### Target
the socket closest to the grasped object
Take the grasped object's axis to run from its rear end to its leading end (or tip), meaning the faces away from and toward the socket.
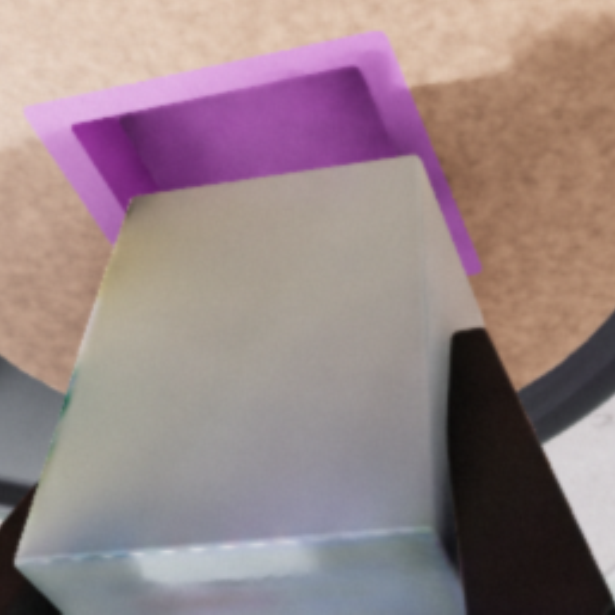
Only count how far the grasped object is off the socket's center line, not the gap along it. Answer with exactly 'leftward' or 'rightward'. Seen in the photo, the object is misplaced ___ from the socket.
rightward

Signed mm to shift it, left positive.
8.3 mm

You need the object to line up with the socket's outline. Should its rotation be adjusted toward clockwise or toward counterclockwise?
It should be adjusted toward counterclockwise.

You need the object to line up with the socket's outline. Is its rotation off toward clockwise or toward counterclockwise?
It's off toward clockwise.

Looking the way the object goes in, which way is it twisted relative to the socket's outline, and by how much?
Clockwise, 2°

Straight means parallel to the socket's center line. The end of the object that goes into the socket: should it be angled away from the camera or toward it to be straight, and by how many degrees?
Away from the camera, 4°

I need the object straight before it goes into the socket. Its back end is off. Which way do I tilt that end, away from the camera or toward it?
Toward the camera.
